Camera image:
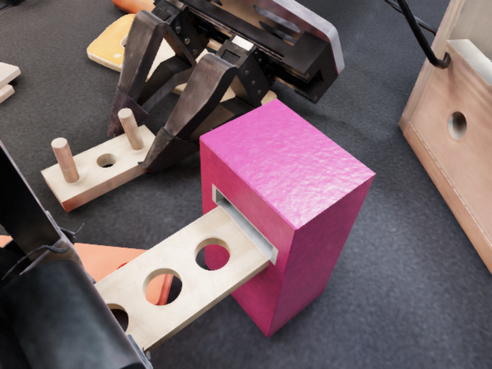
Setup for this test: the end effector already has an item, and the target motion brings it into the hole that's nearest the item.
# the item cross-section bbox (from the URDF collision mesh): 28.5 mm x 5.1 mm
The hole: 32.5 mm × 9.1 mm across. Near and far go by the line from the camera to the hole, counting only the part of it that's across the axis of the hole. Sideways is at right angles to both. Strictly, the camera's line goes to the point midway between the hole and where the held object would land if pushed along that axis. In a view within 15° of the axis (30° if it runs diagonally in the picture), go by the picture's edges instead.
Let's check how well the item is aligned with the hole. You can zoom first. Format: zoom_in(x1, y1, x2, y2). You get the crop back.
zoom_in(80, 89, 360, 369)
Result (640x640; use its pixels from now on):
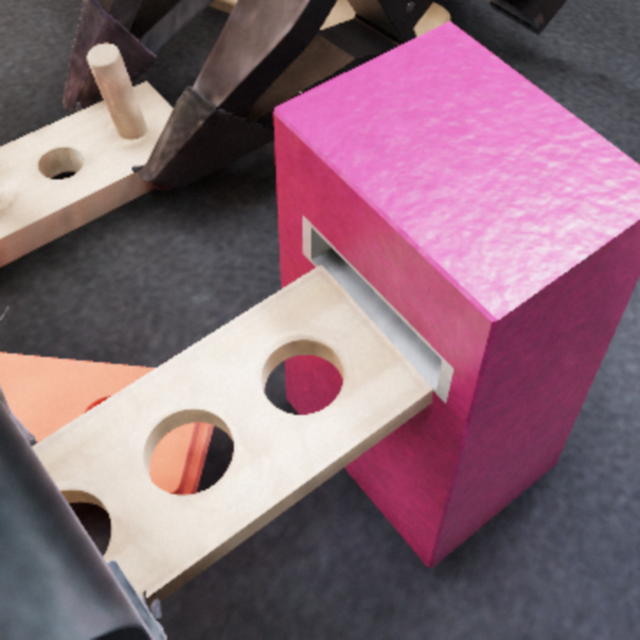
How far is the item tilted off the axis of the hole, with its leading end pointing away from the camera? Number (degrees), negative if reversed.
-5
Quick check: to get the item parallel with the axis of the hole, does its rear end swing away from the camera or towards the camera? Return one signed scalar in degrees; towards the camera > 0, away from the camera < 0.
5
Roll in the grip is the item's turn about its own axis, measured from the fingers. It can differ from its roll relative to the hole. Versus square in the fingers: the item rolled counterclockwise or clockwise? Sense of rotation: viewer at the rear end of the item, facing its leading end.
clockwise
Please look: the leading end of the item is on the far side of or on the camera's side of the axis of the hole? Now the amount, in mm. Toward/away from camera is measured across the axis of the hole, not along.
0.4 mm to the camera's side
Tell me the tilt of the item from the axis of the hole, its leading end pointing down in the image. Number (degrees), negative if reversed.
-1
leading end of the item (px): (375, 331)
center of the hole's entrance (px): (371, 306)
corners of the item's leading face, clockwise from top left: (322, 263), (433, 388), (432, 403), (324, 279)
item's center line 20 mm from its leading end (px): (271, 402)
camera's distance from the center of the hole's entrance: 15.1 cm
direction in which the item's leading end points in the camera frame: [0.79, -0.49, 0.36]
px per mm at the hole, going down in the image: 6.2
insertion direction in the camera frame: [0.77, -0.46, 0.44]
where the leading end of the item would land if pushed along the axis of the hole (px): (385, 324)
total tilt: 5°
